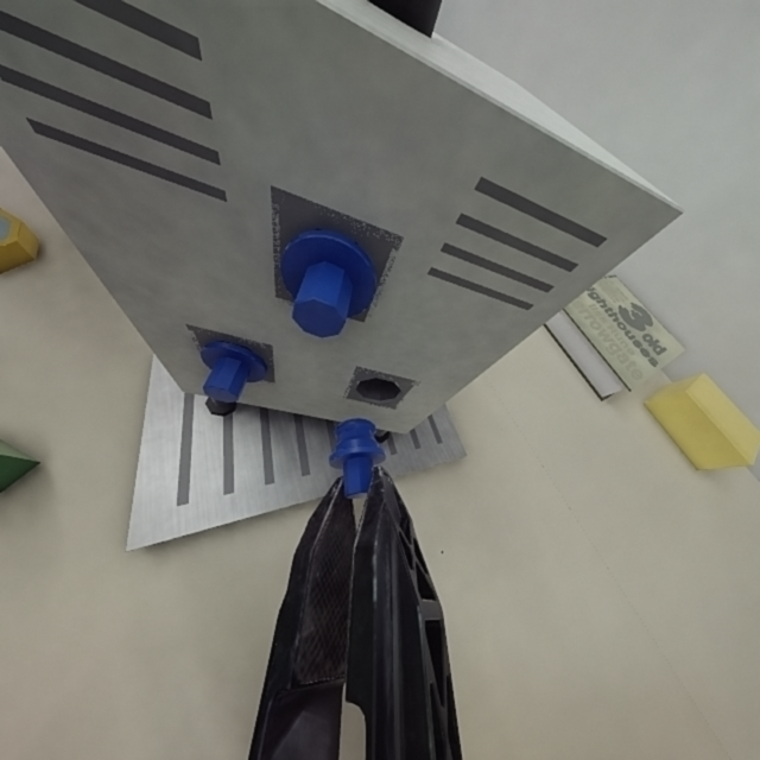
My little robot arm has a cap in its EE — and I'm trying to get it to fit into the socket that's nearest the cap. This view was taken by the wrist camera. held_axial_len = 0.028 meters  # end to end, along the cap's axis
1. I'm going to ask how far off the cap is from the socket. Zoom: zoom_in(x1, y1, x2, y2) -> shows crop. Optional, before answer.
zoom_in(250, 340, 460, 550)
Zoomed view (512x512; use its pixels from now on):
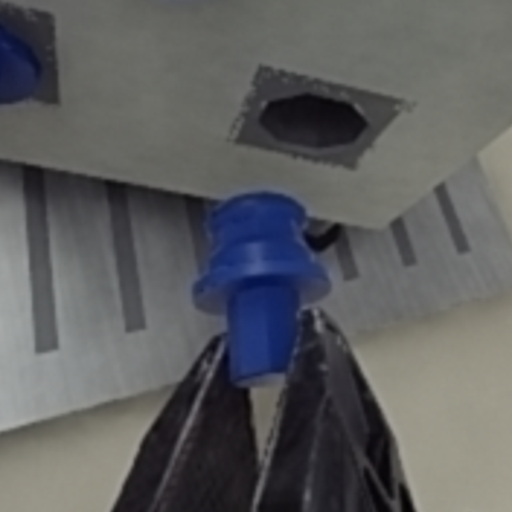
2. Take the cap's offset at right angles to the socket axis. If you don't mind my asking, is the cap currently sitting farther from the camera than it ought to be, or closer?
farther
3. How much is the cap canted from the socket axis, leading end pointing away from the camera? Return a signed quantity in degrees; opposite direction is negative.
2
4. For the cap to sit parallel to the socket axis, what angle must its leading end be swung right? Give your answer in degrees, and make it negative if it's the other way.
11
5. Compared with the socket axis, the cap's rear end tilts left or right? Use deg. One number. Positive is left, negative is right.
-11
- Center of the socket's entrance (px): [312, 126]
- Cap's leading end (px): [256, 209]
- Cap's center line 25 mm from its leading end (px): [268, 359]
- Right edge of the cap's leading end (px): [304, 206]
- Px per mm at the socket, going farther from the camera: 2.8
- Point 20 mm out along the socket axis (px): [303, 232]
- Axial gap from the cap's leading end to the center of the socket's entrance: 13.8 mm
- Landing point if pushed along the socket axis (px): [265, 141]
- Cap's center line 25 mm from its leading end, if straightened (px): [236, 360]
